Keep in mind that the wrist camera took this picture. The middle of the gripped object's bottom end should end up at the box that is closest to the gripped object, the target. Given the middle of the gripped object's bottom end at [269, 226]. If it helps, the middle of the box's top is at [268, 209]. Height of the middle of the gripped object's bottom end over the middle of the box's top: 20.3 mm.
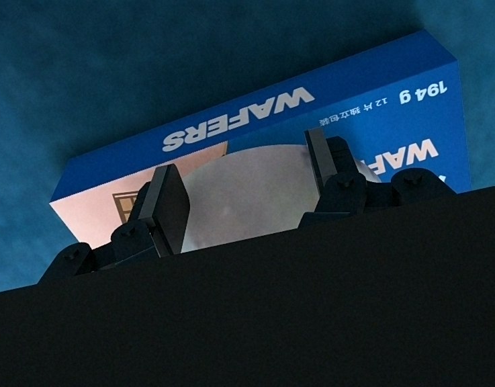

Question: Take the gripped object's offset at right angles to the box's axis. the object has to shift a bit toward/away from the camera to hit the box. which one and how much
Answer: away, 5.5 mm
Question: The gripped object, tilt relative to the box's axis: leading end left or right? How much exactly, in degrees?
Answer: Left, 1°
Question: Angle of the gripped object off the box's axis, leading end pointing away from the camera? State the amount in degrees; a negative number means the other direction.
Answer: -16
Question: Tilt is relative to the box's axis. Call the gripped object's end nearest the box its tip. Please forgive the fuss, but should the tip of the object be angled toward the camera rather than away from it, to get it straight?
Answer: No
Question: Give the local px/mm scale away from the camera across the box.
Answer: 1.4
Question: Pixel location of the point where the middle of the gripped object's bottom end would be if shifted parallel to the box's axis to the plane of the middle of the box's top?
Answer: [266, 202]
